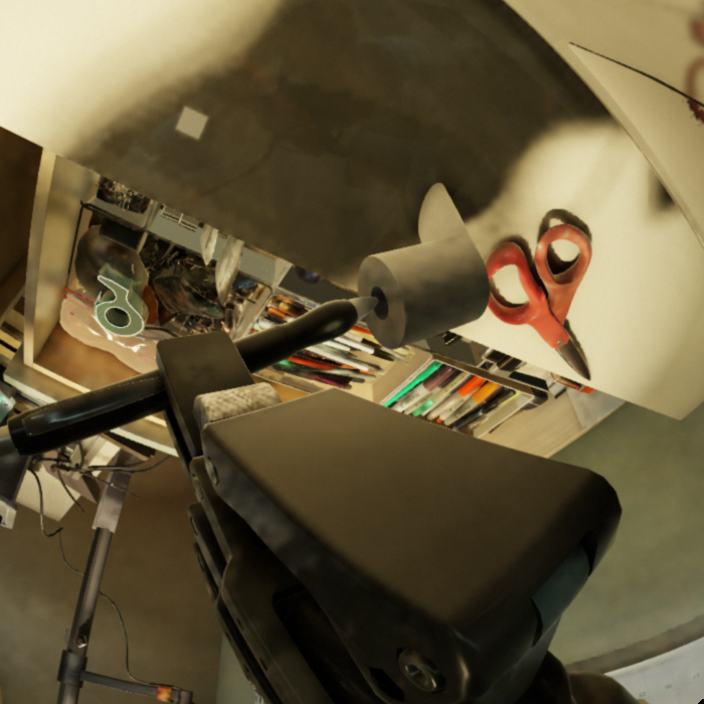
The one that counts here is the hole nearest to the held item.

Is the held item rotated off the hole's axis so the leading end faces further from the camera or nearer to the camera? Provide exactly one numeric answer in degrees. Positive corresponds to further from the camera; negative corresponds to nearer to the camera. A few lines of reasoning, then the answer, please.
If it were straight, the held item would be seen about 64° from end-on
It's seen about 45° from end-on
Its rear end leans 64 - 45 = 19° nearer to the camera, so its leading end points further from the camera
=> +19
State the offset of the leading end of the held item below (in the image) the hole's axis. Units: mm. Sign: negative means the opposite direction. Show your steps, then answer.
Leading end at (376, 299), hole at (379, 303)
Gap along the axis ≈ 0.6 mm
Pushed straight in, it lands at (377, 299)
Its miss has a component of 4.0 px toward the top of the picture
Scale that way ≈ 2.53 px/mm
Offset = 4.0 / 2.53 = 1.6 mm
=> -1.6
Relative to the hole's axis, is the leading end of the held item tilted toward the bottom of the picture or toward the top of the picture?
Up
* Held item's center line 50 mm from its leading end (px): (274, 344)
